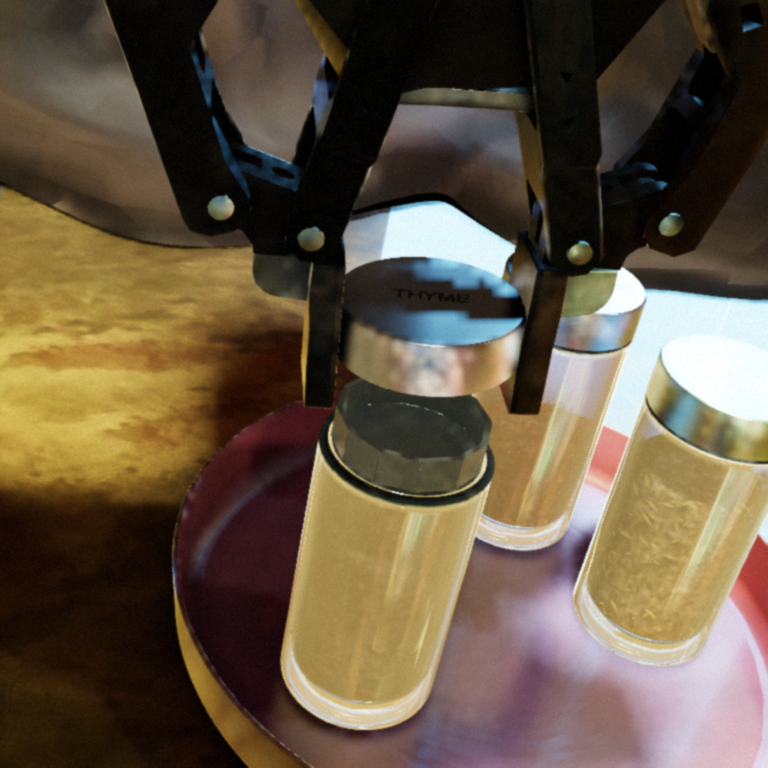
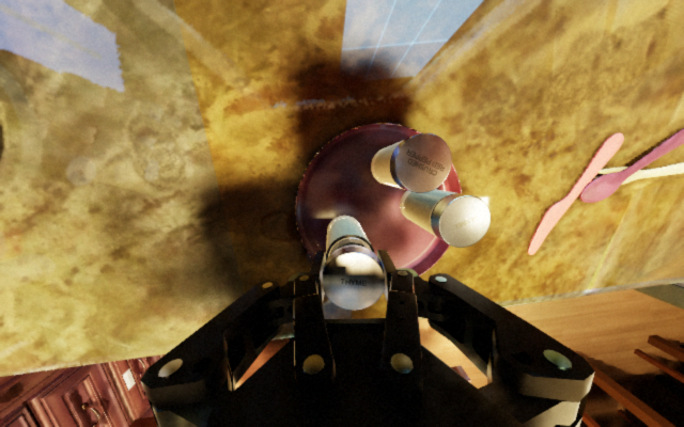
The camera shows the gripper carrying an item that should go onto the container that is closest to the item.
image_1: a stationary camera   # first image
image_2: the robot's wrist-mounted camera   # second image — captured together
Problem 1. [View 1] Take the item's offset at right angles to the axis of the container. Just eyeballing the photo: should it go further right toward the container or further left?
It should go further right.
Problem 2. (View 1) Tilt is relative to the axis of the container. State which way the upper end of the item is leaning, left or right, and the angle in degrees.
Left, 5 degrees
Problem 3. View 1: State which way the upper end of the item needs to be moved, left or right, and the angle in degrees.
Right, 5 degrees
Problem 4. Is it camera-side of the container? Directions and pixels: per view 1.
No.
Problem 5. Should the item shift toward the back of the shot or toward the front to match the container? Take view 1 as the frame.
Toward the front
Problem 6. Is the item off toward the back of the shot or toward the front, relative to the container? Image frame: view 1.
Toward the back
